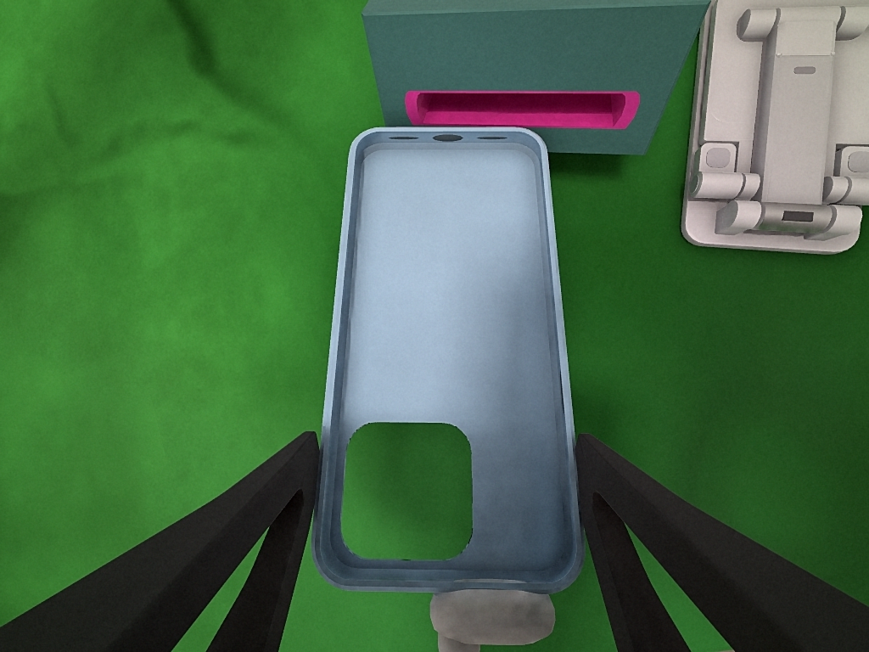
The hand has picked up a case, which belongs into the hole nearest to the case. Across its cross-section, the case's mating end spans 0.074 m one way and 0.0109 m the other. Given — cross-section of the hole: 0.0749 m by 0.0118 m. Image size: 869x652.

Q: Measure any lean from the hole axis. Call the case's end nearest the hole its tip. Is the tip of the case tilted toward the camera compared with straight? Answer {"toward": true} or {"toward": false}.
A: {"toward": true}
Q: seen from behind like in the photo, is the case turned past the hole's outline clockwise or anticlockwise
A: clockwise
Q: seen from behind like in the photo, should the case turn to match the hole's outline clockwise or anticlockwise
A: anticlockwise
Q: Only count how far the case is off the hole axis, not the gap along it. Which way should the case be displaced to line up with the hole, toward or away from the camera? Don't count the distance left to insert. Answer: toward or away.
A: toward
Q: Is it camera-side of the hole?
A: No.
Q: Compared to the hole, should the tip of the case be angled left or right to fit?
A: Right.
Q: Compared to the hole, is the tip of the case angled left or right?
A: Left.
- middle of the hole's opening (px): x=515, y=109
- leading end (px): x=447, y=134
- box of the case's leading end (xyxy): [367, 123, 528, 144]
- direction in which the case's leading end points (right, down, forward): [0.01, -0.95, 0.30]
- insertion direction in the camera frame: [0.18, -0.85, 0.49]
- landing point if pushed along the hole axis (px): x=450, y=123
